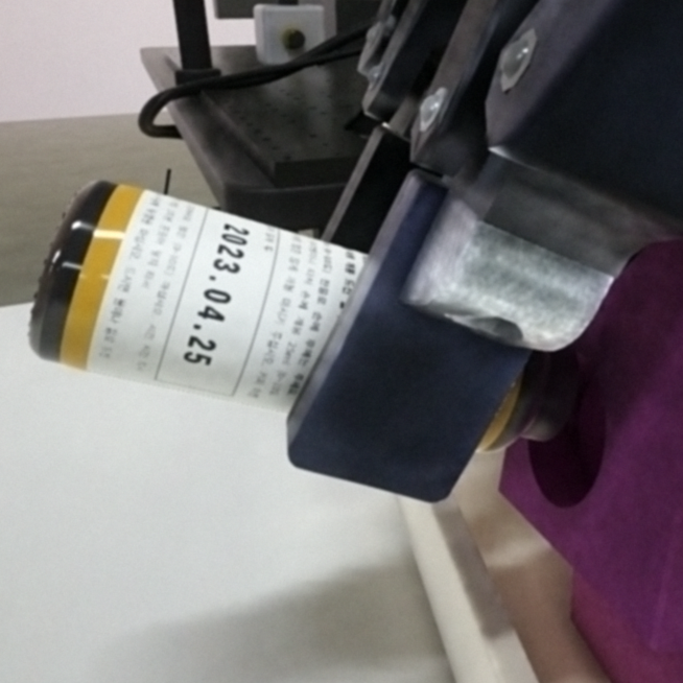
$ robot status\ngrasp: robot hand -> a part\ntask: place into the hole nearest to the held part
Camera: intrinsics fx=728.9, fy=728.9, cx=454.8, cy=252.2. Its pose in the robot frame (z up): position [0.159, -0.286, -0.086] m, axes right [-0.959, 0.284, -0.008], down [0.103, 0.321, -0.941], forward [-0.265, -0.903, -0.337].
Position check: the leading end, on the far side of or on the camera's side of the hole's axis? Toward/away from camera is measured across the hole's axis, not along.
Camera's side
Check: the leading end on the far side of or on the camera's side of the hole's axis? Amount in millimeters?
Camera's side, 4.7 mm
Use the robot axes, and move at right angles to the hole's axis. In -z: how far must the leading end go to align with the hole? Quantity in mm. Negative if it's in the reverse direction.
7.0
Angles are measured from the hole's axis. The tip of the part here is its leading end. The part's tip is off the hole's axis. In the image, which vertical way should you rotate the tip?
Up
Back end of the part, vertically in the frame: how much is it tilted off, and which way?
7.6°, up
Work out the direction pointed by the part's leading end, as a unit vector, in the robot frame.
[-0.92, 0.05, -0.38]
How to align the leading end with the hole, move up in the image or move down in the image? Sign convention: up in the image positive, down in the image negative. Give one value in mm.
-5.7
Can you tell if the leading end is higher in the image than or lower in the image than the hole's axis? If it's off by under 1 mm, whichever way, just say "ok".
Higher
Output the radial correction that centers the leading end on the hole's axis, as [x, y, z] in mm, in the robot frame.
[1.9, -1.4, -7.0]
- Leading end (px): (550, 388)
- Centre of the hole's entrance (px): (563, 426)
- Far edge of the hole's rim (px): (527, 422)
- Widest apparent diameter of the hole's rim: 158 px
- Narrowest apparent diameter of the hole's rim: 78 px
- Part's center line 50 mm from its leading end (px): (222, 305)
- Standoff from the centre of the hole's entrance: 5.3 mm
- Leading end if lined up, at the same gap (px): (533, 424)
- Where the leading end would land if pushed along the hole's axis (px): (580, 391)
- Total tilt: 7.6 deg
